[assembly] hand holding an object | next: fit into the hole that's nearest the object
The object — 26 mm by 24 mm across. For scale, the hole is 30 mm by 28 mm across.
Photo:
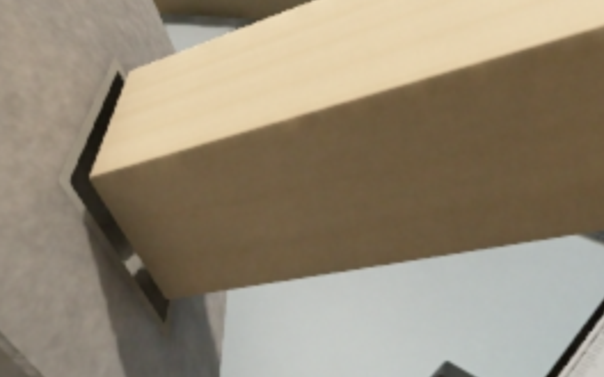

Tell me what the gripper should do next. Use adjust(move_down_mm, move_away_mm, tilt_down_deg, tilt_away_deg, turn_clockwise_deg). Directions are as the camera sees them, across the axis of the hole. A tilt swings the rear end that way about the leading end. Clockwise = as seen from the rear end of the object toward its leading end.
adjust(1.0, 1.9, -2, 0, 2)
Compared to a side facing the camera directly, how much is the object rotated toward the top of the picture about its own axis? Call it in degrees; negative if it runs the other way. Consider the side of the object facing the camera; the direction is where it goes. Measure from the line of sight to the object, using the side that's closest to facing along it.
-34
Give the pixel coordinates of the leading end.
(146,185)
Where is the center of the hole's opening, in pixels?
(140,193)
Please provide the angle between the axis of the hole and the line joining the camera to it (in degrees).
67
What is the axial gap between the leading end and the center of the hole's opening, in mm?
2.1
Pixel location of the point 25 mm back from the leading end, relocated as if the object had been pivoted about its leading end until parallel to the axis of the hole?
(318,131)
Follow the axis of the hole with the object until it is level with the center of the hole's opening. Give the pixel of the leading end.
(134,188)
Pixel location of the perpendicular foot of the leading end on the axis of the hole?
(153,190)
